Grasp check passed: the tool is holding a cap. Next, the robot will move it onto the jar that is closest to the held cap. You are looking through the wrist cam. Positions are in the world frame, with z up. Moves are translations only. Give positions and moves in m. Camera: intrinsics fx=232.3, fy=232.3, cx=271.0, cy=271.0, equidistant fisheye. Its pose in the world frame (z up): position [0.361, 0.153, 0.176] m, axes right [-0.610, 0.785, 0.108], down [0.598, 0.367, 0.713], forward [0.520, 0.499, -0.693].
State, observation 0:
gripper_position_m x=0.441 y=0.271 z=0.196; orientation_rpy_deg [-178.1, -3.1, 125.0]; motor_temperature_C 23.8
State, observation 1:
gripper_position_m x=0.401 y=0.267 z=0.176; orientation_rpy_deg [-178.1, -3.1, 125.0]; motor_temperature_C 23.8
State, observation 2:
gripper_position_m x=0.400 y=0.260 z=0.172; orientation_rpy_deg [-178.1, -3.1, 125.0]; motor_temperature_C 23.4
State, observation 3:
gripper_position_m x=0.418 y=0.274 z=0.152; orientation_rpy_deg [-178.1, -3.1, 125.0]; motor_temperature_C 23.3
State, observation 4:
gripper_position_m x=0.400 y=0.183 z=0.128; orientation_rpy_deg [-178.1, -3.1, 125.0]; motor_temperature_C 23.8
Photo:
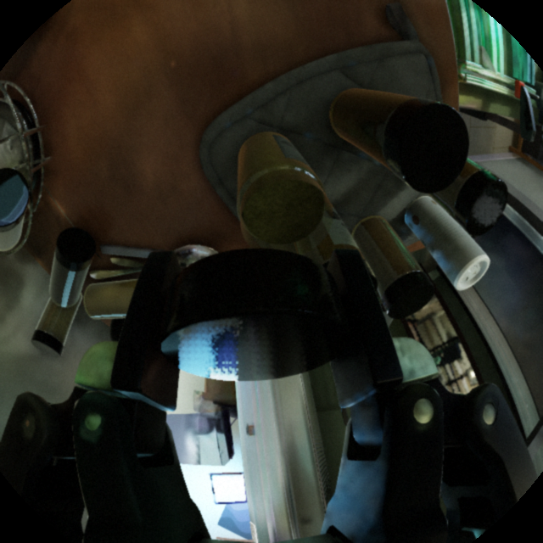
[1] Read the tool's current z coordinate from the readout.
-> 0.128 m

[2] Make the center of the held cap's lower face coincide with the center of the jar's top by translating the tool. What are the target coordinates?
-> x=0.394 y=0.200 z=0.073

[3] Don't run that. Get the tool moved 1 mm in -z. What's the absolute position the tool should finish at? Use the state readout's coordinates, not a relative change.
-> x=0.400 y=0.183 z=0.127

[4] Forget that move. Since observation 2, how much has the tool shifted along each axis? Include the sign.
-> x=0.000 y=-0.077 z=-0.044
